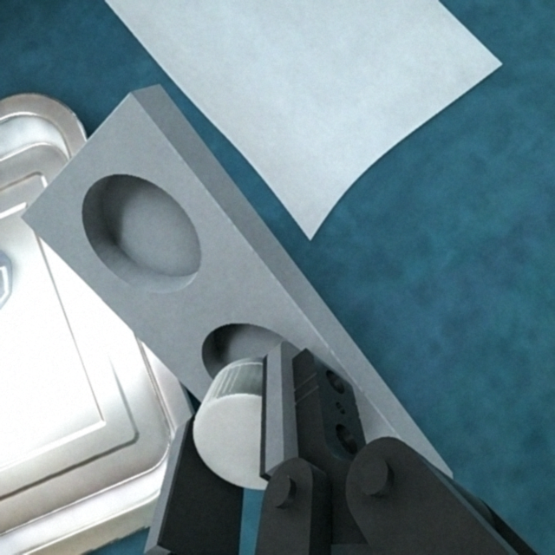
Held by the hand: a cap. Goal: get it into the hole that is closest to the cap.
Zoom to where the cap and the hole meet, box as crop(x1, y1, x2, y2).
crop(110, 220, 420, 530)
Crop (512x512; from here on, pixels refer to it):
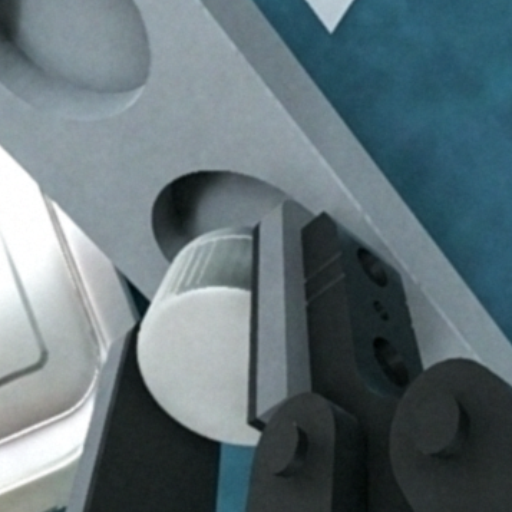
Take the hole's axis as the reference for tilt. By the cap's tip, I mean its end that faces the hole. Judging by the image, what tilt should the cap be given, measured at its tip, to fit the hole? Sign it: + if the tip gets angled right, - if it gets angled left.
2°
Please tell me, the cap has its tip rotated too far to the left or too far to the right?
Too far to the left.
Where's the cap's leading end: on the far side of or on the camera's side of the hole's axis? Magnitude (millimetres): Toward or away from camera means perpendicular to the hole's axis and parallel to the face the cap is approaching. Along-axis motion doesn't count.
4.1 mm to the camera's side
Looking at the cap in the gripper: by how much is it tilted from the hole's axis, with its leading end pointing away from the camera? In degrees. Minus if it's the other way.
15
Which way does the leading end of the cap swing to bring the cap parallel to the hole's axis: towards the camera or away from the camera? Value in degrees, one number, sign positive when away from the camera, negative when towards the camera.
-15
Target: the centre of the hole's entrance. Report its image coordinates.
(239,245)
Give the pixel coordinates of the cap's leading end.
(252,305)
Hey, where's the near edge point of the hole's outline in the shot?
(265,181)
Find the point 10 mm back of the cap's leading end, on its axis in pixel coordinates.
(240,343)
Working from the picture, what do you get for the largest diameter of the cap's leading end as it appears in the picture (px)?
182
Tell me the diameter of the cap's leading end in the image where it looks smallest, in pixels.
146
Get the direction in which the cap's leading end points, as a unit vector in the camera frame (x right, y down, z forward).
[0.17, -0.34, 0.93]
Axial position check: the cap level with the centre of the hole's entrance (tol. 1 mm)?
no
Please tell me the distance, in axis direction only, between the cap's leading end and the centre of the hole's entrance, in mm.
14.6
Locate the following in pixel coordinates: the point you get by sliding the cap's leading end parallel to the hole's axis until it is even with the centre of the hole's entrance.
(275,247)
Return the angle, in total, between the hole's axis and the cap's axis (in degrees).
15
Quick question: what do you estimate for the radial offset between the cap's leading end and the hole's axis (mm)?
7.9
